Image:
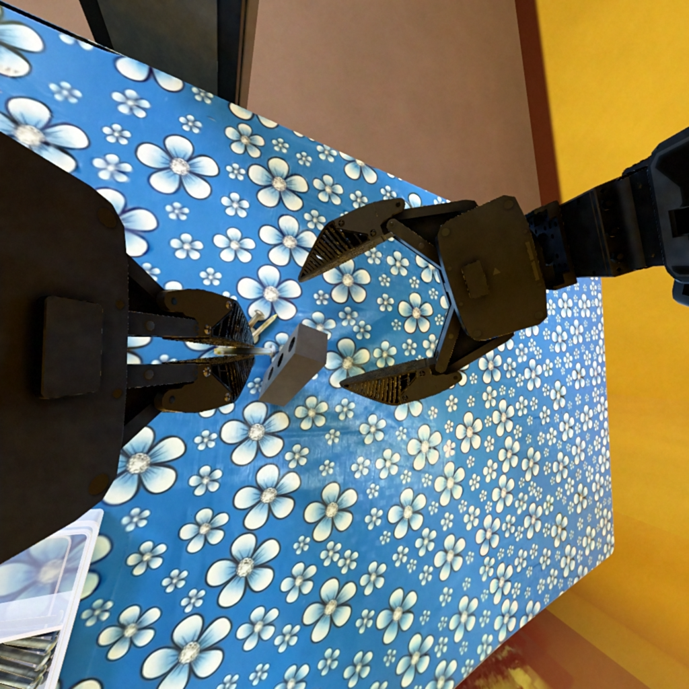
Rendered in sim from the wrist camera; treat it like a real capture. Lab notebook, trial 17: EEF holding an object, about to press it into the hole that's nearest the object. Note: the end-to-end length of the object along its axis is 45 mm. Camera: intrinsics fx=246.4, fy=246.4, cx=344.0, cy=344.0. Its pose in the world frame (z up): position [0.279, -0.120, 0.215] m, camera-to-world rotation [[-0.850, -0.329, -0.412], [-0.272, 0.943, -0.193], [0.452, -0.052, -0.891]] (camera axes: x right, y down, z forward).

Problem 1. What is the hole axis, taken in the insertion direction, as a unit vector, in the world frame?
[-1.00, 0.00, 0.00]
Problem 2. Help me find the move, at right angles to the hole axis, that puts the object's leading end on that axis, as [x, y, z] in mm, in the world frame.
[0.0, 5.7, 0.3]
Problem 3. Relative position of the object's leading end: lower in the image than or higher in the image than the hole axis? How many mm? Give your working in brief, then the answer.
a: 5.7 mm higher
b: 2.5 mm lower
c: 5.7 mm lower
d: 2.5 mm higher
Leading end at [275, 351], hole at [280, 360]
Gap along the axis ≈ 6.3 mm
Pushed straight in, it lands at [282, 353]
Its miss has a component of 6.8 px toward the top of the picture
Scale that way ≈ 1.2 px/mm
Offset = 6.8 / 1.2 = 5.7 mm
=> a
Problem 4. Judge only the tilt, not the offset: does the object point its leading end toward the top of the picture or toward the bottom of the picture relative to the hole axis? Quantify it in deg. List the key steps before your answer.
Leading end at [275, 351]
30 mm back along its center line: [236, 351]
If it were straight, that would be at [238, 339]
The difference has a component of 12.3 px toward the bottom of the picture
At about 1.3 px/mm, that's 12.3 / 1.3 = 9.5 mm
Its tail end leans asin(9.5 / 30) = 18° that way, so its leading end points toward the top of the picture
=> 18° up
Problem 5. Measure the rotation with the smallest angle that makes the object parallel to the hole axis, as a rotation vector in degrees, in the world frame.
[0, 5, -19]
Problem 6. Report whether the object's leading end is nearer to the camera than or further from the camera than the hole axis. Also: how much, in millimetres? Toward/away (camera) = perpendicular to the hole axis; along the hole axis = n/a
Can't tell exactly from this view: probably between 5.0 mm nearer and 12.0 mm further. I'd look again from closer, or from another side.
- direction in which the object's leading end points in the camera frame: [0.85, 0.01, 0.52]
